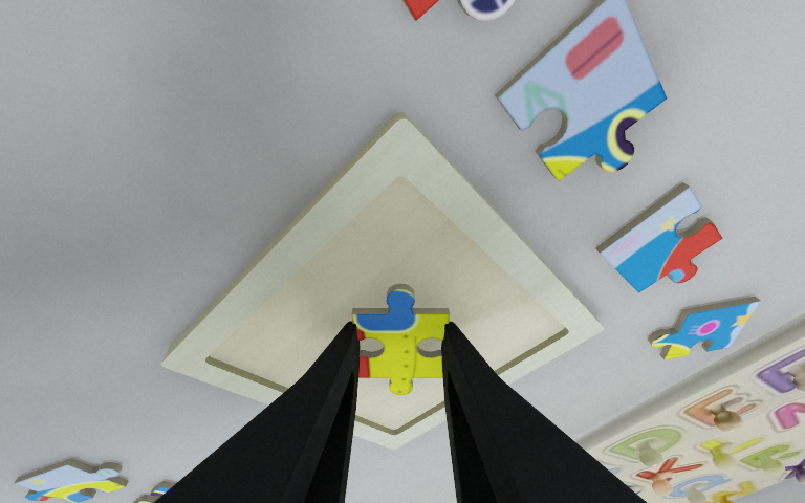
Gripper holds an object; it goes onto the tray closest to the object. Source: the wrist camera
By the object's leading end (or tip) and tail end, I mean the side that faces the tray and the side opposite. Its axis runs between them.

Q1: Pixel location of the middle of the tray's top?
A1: [396, 340]

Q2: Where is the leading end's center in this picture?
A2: [400, 342]

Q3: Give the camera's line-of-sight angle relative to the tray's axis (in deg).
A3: 51 deg

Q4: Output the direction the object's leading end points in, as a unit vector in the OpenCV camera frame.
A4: [0.00, -0.53, 0.85]

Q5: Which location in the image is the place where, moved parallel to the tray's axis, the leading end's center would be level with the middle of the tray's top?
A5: [399, 330]

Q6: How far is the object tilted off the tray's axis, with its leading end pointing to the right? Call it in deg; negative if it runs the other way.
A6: 6

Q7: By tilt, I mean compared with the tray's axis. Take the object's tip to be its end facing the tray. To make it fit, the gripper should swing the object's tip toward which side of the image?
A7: Left

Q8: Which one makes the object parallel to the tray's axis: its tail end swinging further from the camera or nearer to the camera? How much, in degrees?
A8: Further, 5 deg

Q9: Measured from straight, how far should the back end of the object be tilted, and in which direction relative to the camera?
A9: 5°, away from the camera

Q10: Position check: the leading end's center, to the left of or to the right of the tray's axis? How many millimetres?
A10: Right, 1 mm

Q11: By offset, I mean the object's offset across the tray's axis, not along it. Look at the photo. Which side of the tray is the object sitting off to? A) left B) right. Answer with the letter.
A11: B

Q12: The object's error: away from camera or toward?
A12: Toward the camera.
